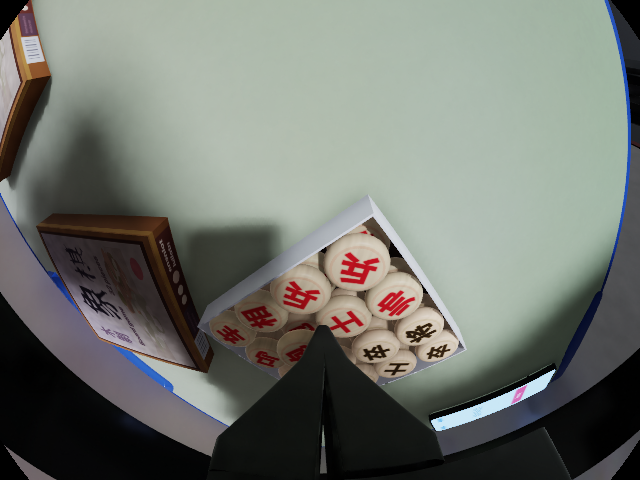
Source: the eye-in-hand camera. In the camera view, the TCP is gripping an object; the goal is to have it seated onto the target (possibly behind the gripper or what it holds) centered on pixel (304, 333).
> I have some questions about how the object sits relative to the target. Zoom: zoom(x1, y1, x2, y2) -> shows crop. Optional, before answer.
zoom(260, 290, 360, 390)
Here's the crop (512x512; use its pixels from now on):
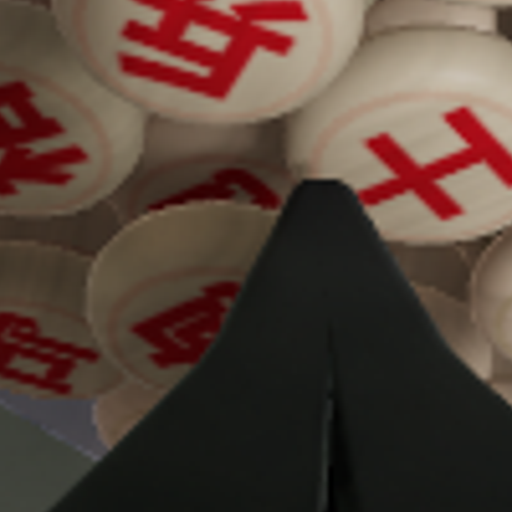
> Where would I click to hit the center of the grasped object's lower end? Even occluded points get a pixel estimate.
(226, 278)
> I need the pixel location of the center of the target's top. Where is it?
(228, 221)
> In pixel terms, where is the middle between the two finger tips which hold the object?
(321, 232)
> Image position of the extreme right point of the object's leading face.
(353, 289)
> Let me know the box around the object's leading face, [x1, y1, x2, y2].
[99, 192, 353, 352]
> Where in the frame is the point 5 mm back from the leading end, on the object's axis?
(223, 316)
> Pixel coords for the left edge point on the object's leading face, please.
(99, 264)
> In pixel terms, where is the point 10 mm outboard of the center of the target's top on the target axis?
(219, 298)
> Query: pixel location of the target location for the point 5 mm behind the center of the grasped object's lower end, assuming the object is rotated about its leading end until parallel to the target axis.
(221, 319)
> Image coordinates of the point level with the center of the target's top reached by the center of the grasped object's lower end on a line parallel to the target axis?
(235, 200)
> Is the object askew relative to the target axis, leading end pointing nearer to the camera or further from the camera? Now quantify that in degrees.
further, 5°
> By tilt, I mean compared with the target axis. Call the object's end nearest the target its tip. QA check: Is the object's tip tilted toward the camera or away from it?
The tip is tilted 5° away from the camera.
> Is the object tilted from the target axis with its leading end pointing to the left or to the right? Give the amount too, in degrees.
left, 1°
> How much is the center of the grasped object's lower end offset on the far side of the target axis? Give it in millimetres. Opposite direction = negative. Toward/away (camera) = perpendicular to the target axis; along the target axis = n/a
-3.9
